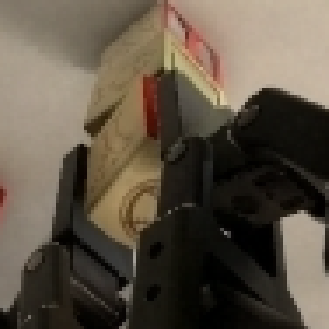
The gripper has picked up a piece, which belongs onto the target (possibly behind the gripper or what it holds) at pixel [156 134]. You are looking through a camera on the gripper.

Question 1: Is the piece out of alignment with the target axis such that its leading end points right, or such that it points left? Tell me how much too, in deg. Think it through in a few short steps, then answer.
Leading end at [156, 137]
10 mm back along its center line: [158, 157]
If it were straight, that would be at [156, 156]
The difference has a component of 2.8 px right
At about 3.71 px/mm, that's 2.8 / 3.71 = 0.8 mm
Its tail end leans asin(0.8 / 10) = 5° that way, so its leading end points left
Final answer: left, 5°
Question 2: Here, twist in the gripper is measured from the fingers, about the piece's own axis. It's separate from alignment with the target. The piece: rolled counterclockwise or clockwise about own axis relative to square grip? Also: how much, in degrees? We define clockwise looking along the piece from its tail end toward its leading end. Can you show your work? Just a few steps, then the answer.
Across its leading end, its midline runs from [112, 112] to [200, 161]
Square in the fingers, that would run from [120, 103] to [191, 169]
So it's rolled about 14° counterclockwise
Final answer: counterclockwise, 14°
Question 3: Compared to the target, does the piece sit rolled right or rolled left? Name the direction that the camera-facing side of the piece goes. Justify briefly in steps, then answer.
Across its leading end, its midline runs from [112, 112] to [200, 161]
Matched to the target, that would run from [121, 102] to [190, 170]
So it's rolled about 15° left
Final answer: left
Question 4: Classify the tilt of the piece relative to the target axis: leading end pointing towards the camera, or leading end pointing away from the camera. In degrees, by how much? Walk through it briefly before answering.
If it were straight, the piece would be seen about 30° from end-on
It's seen about 33° from end-on
Its tail end leans 33 - 30 = 3° away from the camera, so its leading end points towards the camera
Final answer: towards, 3°
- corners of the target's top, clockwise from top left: [81, 128], [163, 65], [232, 139], [149, 198]
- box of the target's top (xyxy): [81, 65, 232, 198]
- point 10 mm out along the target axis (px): [155, 152]
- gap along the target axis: 2.3 mm
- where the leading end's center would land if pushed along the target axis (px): [157, 132]
